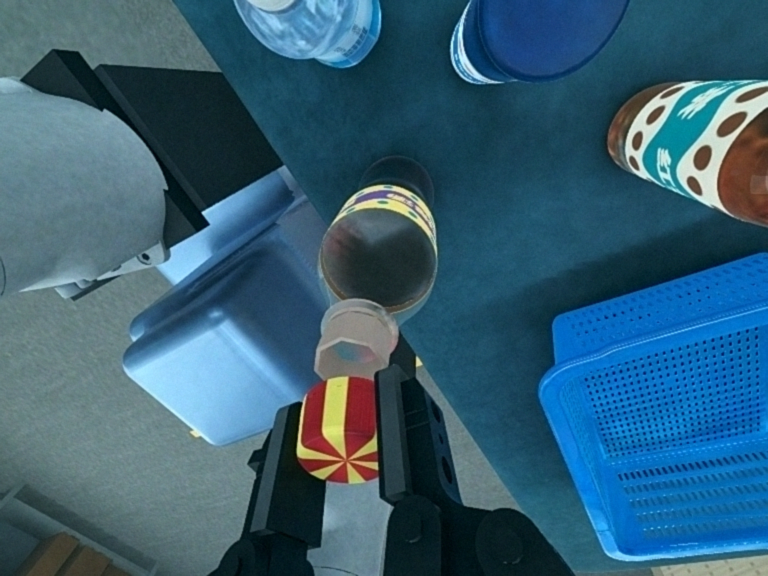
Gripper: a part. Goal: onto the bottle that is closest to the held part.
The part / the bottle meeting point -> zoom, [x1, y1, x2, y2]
[240, 290, 430, 480]
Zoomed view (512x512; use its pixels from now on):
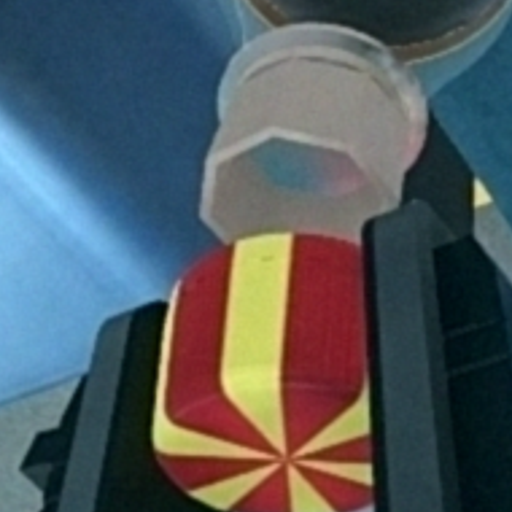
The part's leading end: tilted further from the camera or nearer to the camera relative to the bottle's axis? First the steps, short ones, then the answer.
Leading end at (299,318)
10 mm back along its center line: (292,392)
If it were straight, that would be at (282,388)
The difference has a component of 2.4 px further from the camera
At about 5.5 px/mm, that's 2.4 / 5.5 = 0.4 mm
Its tail end leans asin(0.4 / 10) = 2° that way, so its leading end points nearer to the camera
Answer: Nearer
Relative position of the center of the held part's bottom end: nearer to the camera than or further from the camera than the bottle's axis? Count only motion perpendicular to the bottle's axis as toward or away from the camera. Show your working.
Leading end at (299,318), bottle at (297,208)
Gap along the axis ≈ 7.9 mm
Pushed straight on, it lands at (310,270)
Its miss has a component of 56.8 px further from the camera
Scale that way ≈ 5.57 px/mm
Offset = 56.8 / 5.57 = 10.2 mm
Answer: Further
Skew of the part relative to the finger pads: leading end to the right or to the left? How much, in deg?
0°
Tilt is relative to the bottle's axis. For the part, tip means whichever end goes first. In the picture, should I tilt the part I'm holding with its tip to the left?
No
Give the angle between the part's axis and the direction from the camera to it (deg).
54
